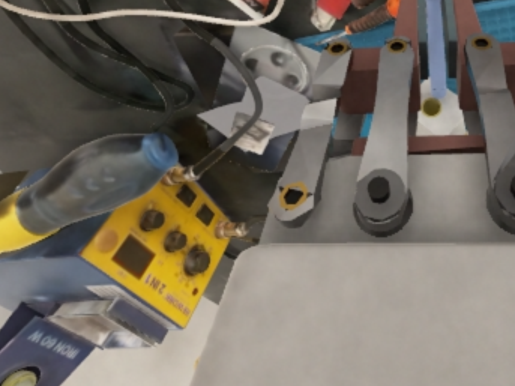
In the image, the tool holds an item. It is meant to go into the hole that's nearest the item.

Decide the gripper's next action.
Swing the item's rear end 8.1° to the near side, pivoting on its leading end. Shift the item 6.4 mm left and 8.1 mm to the near side. Then guide it straight in.
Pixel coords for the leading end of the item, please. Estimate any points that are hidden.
[438, 93]
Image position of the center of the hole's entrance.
[431, 107]
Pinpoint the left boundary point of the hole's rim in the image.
[422, 108]
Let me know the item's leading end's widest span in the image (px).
16 px
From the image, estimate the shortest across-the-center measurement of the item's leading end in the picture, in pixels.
13 px
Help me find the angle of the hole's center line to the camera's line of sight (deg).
22.9°
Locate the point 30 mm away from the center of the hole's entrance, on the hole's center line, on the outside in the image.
[428, 88]
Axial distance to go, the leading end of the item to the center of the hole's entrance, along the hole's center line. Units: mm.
Unclear from this far: probably 0 to 12 mm. A closer look would help.
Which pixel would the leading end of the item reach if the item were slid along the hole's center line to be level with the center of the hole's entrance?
[439, 95]
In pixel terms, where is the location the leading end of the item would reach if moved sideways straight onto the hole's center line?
[430, 104]
